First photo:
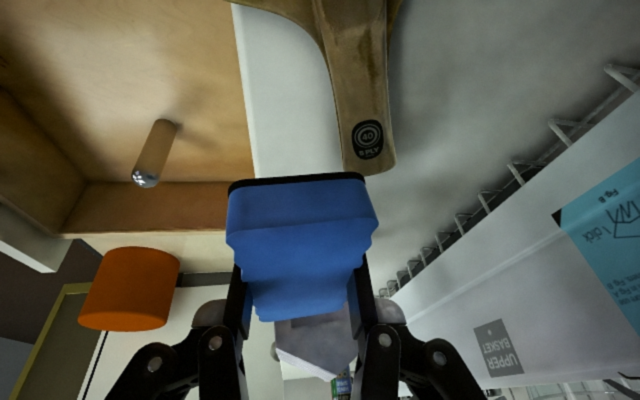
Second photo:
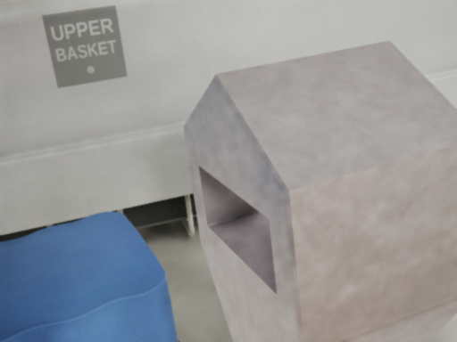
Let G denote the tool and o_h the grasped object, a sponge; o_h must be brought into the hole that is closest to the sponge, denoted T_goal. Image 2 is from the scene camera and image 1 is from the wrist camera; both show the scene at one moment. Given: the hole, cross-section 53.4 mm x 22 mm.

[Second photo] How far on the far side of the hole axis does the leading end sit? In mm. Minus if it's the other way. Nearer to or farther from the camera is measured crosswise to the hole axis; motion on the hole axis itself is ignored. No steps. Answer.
-18
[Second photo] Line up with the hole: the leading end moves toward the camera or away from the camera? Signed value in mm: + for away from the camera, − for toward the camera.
18
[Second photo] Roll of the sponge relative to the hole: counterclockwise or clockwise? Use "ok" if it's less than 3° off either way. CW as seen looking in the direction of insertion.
ok
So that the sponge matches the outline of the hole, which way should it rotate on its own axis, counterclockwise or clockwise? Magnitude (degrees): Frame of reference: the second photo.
0°
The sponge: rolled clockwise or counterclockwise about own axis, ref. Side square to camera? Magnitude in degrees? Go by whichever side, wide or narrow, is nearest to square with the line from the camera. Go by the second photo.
Clockwise, 28°
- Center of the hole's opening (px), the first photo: (325, 306)
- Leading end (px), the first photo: (300, 300)
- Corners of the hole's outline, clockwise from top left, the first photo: (288, 297), (355, 287), (362, 316), (291, 328)
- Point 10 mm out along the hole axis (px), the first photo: (326, 303)
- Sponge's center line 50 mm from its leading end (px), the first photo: (301, 267)
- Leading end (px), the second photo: (152, 275)
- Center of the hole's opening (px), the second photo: (233, 223)
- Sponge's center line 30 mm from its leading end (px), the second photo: (30, 315)
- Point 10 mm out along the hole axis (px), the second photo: (202, 232)
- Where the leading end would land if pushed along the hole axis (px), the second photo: (260, 243)
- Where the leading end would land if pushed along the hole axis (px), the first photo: (300, 312)
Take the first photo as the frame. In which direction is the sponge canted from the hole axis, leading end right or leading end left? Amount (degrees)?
Right, 1°
